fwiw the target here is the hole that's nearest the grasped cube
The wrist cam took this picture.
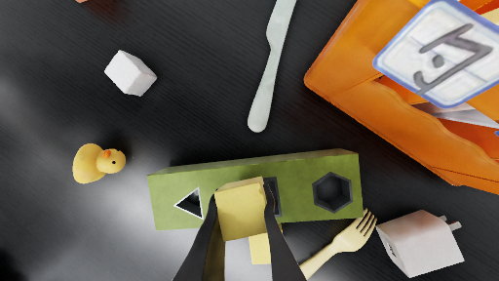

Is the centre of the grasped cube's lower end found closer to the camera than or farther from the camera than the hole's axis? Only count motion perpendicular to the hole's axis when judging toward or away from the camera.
closer
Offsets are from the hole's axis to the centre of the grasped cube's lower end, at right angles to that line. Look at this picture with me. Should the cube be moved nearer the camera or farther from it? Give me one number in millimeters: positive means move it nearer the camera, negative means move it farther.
-3.8 mm
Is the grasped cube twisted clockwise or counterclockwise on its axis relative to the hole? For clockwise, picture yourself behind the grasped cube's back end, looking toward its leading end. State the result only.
counterclockwise
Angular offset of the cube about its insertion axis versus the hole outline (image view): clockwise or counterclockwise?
counterclockwise
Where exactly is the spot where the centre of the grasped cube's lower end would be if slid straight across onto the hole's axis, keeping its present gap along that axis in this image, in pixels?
(258,204)
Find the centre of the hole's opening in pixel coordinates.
(258,198)
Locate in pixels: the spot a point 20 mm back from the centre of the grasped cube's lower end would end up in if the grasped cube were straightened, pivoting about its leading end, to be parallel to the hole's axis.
(245,209)
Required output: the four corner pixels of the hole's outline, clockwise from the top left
(238,182), (275,179), (279,214), (243,217)
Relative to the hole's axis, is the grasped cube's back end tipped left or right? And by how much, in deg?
2° left
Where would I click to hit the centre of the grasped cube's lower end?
(248,198)
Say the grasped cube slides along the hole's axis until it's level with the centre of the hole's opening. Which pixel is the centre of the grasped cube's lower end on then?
(249,192)
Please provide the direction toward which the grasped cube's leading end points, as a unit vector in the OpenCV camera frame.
[0.10, 0.08, 0.99]
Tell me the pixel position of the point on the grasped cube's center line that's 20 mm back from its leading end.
(245,205)
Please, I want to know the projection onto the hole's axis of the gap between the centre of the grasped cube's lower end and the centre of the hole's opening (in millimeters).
12.6
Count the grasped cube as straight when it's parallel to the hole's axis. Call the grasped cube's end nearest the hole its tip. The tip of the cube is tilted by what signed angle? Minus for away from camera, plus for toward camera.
-8°
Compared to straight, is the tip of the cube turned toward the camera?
No
